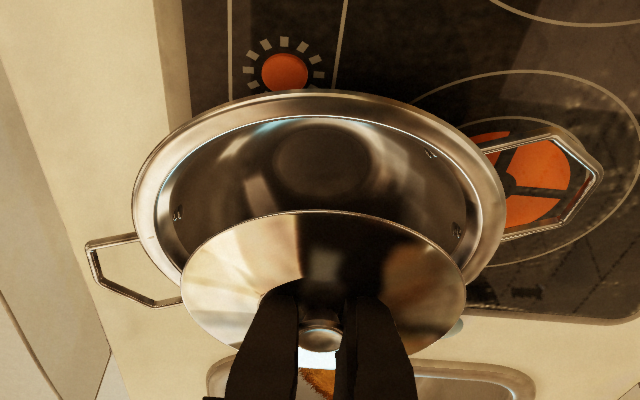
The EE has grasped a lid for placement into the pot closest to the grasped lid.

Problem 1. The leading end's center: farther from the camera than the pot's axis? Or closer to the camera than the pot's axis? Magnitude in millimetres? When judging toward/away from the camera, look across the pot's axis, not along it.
18.6 mm farther

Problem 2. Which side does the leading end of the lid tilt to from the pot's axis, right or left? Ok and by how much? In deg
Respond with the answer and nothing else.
1° right

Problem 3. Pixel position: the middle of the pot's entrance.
x=319, y=239

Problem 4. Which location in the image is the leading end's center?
x=322, y=302

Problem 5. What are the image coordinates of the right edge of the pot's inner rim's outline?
x=476, y=243

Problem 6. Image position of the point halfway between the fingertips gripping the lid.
x=321, y=318

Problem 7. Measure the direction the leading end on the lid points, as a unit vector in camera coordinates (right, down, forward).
[0.04, -0.74, 0.68]

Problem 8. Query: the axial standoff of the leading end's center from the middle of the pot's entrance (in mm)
9.0

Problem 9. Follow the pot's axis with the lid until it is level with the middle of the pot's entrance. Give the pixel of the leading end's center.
x=322, y=276

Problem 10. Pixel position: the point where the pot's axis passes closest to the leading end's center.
x=318, y=265
